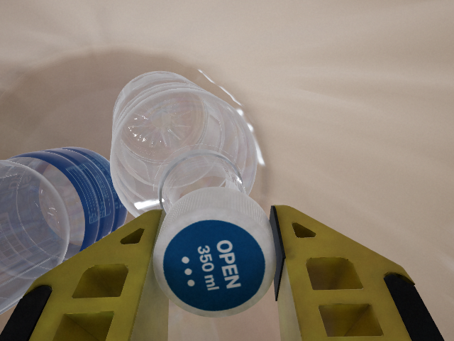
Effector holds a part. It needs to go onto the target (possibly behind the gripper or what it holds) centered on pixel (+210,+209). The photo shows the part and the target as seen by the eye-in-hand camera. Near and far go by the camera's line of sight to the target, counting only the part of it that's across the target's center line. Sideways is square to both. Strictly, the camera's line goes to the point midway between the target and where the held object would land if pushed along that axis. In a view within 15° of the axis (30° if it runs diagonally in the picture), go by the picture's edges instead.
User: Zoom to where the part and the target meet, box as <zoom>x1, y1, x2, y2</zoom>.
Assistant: <zoom>130, 161, 310, 341</zoom>
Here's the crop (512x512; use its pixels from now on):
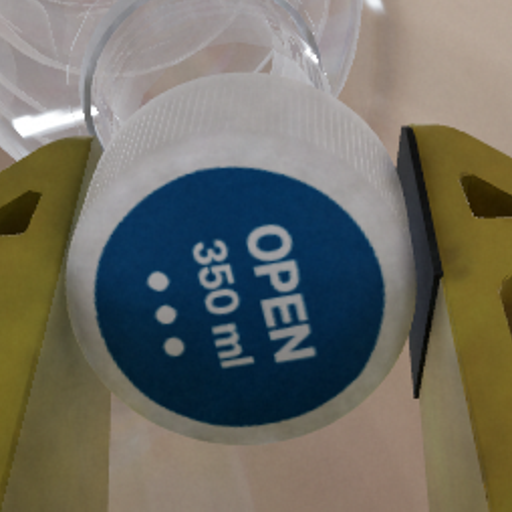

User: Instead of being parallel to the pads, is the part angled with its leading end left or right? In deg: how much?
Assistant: 0°

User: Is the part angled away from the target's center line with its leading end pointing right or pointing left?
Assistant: right

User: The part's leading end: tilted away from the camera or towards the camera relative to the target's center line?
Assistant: away

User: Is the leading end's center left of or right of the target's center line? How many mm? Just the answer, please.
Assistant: left, 2 mm

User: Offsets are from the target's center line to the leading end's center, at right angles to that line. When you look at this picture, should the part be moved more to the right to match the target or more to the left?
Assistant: right

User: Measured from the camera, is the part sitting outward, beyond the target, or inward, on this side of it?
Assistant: Inward

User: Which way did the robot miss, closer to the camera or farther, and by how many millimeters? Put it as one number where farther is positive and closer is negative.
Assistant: -1 mm
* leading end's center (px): (246, 221)
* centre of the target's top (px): (229, 136)
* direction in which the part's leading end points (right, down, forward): [0.01, -0.29, 0.96]
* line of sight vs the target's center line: 27°
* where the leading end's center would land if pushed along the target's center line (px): (205, 138)
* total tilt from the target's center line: 15°
